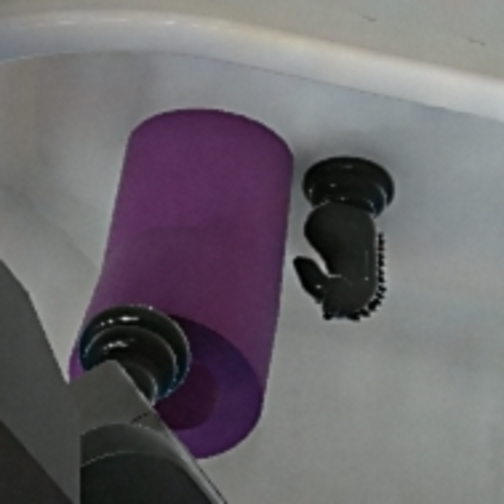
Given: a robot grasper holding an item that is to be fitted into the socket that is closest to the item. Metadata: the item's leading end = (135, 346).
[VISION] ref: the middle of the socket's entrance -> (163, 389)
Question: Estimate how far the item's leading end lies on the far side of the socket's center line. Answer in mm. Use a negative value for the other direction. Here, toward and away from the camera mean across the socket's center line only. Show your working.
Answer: Leading end at (135, 346), socket at (163, 389)
Gap along the axis ≈ 5.2 mm
Pushed straight in, it lands at (141, 326)
Its miss has a component of 53.8 px closer to the camera
Scale that way ≈ 4.35 px/mm
Offset = 53.8 / 4.35 = 12.4 mm
Final answer: -12.4
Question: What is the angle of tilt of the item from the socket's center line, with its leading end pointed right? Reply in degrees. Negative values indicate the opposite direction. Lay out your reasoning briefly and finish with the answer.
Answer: Leading end at (135, 346)
10 mm back along its center line: (125, 386)
If it were straight, that would be at (122, 388)
The difference has a component of 2.5 px right
At about 6.33 px/mm, that's 2.5 / 6.33 = 0.4 mm
Its rear end leans asin(0.4 / 10) = 2° that way, so its leading end points left
Final answer: -2
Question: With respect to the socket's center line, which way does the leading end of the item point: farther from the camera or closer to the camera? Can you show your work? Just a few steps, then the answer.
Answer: Leading end at (135, 346)
10 mm back along its center line: (125, 386)
If it were straight, that would be at (122, 388)
The difference has a component of 2.6 px closer to the camera
At about 4.59 px/mm, that's 2.6 / 4.59 = 0.6 mm
Its rear end leans asin(0.6 / 10) = 3° that way, so its leading end points farther from the camera
Final answer: Farther
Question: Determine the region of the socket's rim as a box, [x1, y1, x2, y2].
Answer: [109, 346, 219, 430]
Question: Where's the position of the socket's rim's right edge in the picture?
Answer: (217, 405)
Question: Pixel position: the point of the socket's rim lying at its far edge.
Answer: (152, 427)
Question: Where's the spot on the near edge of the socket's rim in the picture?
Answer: (175, 349)
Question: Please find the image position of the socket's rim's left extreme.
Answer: (110, 372)
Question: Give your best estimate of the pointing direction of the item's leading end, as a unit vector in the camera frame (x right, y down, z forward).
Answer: [0.16, -0.46, 0.87]
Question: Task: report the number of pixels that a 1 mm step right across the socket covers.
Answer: 5.8
